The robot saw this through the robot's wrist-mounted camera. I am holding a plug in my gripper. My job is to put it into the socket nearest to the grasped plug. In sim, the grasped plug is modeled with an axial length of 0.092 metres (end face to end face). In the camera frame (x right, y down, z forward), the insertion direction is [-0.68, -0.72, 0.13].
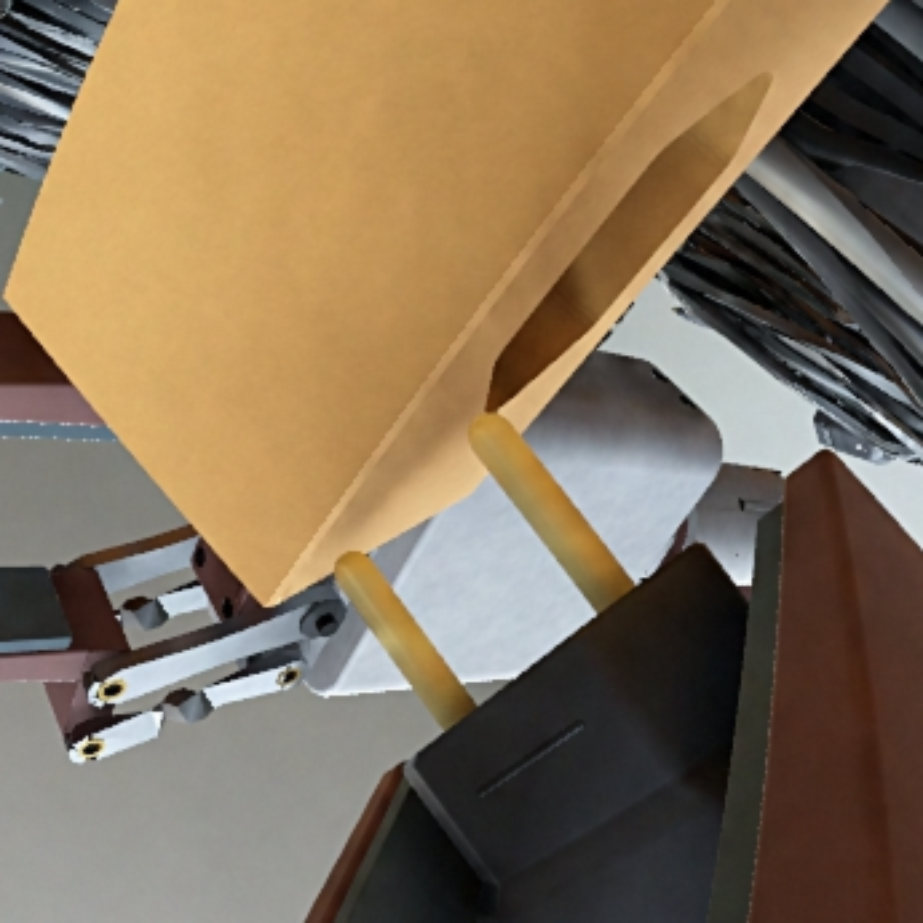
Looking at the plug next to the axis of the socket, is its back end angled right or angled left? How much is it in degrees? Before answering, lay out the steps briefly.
Leading end at [406, 491]
30 mm back along its center line: [619, 778]
If it were straight, that would be at [650, 750]
The difference has a component of 37.4 px left
At about 11.89 px/mm, that's 37.4 / 11.89 = 3.1 mm
Its back end leans asin(3.1 / 30) = 6° that way, so its leading end points right
=> 6 deg left
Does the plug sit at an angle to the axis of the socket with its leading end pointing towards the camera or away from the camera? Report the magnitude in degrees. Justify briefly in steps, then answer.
If it were straight, the plug would be seen about 78° from end-on
It's seen about 76° from end-on
Its back end leans 78 - 76 = 2° towards the camera, so its leading end points away from the camera
=> 2 deg away
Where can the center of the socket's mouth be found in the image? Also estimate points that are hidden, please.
[622, 252]
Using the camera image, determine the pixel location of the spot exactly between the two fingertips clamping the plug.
[648, 718]
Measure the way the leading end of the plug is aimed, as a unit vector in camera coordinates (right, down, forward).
[-0.59, -0.79, 0.16]
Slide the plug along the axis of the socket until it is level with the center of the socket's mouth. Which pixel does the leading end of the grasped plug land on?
[388, 472]
